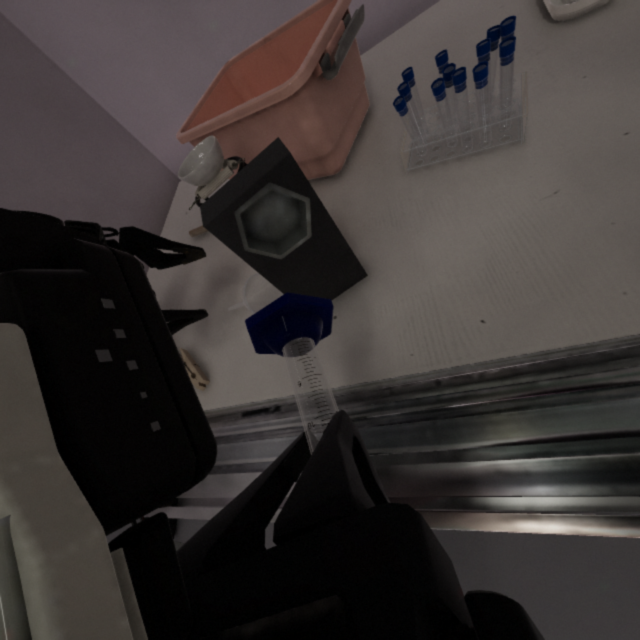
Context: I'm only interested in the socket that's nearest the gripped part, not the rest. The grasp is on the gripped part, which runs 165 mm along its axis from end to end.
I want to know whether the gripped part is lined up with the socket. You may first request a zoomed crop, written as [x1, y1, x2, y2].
[70, 120, 410, 460]
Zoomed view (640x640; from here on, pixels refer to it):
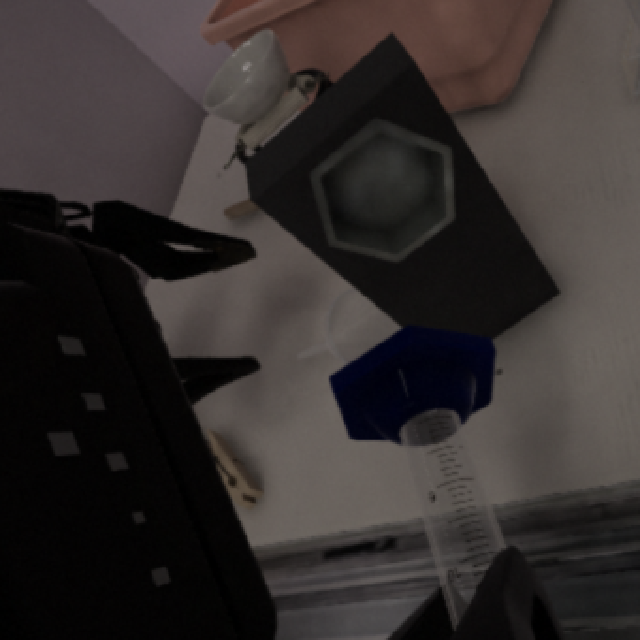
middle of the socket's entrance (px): (388, 198)
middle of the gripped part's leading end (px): (416, 384)
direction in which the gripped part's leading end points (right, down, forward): [-0.31, -0.77, 0.56]
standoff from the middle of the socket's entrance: 109.3 mm
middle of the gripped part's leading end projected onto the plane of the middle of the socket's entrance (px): (350, 209)
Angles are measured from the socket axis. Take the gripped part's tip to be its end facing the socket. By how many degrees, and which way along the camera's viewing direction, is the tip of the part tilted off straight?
3° toward the camera
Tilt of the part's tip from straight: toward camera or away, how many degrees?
Toward, 3°
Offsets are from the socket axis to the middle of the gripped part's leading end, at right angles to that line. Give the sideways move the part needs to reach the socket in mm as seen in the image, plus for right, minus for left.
+18.0 mm
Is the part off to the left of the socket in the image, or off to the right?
It's off to the left.
